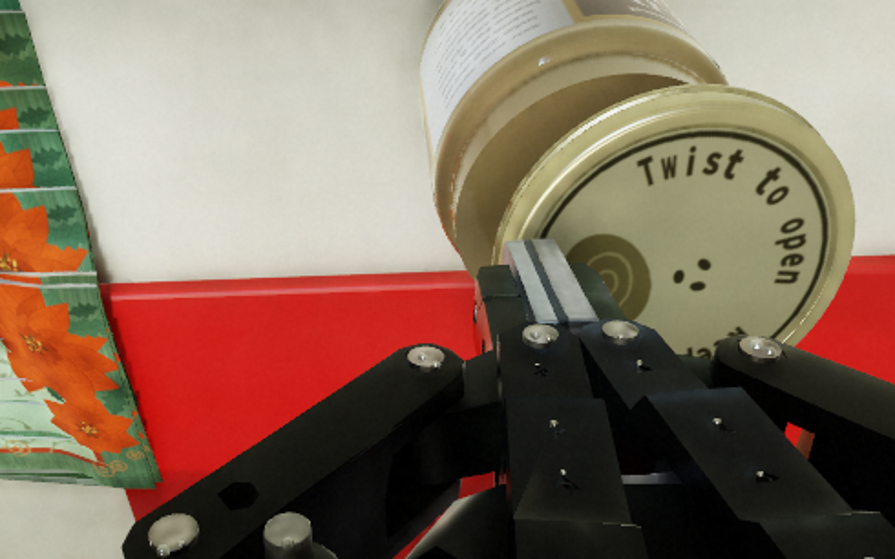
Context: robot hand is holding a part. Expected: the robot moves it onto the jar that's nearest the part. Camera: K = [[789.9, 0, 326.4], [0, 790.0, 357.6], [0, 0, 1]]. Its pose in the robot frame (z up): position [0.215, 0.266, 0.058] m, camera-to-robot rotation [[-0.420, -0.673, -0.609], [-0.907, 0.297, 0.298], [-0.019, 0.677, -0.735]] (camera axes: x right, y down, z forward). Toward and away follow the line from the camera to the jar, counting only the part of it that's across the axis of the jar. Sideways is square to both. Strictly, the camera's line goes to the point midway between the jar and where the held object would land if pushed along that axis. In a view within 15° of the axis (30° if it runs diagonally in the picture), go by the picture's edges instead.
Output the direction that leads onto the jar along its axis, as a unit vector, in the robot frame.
[0.00, 0.00, -1.00]
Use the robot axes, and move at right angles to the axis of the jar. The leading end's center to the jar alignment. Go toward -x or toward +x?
+x
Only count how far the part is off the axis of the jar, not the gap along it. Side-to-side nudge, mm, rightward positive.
-7.8 mm
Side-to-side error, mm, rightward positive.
7.8 mm
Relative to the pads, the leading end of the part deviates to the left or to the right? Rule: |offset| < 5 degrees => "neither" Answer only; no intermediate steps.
neither
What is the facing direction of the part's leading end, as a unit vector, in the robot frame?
[-0.15, 0.06, -0.99]
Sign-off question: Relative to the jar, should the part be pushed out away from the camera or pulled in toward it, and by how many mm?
In toward the camera, 6.2 mm
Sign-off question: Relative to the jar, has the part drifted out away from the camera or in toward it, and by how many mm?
Out away from the camera, 6.2 mm
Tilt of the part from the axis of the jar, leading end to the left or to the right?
left
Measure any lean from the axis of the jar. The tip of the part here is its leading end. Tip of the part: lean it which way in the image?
Right
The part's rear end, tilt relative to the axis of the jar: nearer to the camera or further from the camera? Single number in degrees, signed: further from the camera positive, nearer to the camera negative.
-8
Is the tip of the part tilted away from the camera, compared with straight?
Yes
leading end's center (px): (660, 255)
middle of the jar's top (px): (599, 213)
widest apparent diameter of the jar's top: 310 px
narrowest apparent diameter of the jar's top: 233 px
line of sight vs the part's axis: 33 degrees
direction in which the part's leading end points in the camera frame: [0.02, -0.55, 0.84]
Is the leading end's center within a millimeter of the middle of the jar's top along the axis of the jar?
no
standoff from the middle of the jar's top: 15.4 mm
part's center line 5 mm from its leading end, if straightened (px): (667, 269)
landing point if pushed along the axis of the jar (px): (641, 216)
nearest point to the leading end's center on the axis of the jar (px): (616, 251)
